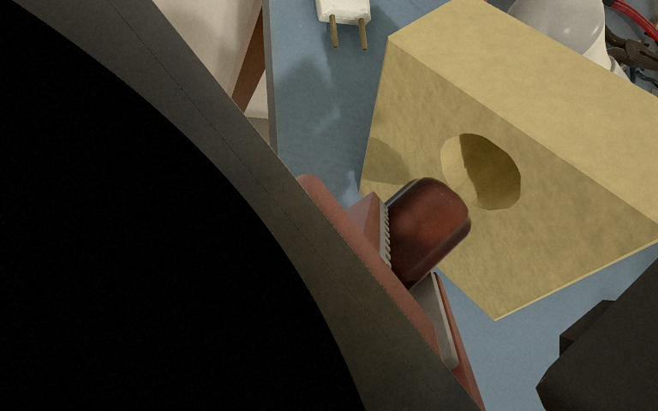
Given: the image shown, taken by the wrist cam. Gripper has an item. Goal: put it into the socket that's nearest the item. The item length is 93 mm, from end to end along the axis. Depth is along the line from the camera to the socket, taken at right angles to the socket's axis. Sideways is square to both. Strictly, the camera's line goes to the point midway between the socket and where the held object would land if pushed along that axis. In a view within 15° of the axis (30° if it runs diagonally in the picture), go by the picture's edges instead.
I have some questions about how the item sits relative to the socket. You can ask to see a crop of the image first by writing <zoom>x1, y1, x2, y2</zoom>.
<zoom>350, 70, 540, 260</zoom>
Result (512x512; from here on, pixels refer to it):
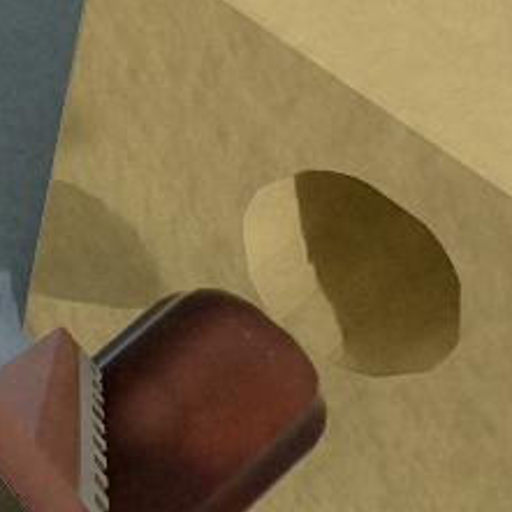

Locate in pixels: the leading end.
(262, 348)

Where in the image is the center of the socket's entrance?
(343, 278)

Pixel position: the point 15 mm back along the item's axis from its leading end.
(177, 424)

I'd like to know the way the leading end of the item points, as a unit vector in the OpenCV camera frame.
[0.76, -0.63, 0.17]

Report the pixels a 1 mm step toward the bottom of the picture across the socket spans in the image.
7.9

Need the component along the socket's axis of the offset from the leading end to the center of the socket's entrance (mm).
15 mm

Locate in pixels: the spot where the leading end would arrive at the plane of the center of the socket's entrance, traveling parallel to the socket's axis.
(334, 285)

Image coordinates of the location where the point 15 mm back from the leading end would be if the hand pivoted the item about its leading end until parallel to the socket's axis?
(183, 417)

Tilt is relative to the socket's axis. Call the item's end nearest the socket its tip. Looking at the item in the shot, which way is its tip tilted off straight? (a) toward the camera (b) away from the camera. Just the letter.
a

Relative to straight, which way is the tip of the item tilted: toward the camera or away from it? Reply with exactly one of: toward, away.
toward

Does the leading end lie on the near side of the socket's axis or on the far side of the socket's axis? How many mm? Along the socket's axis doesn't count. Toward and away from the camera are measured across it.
far side, 2 mm

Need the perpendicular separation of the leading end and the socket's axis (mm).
2 mm
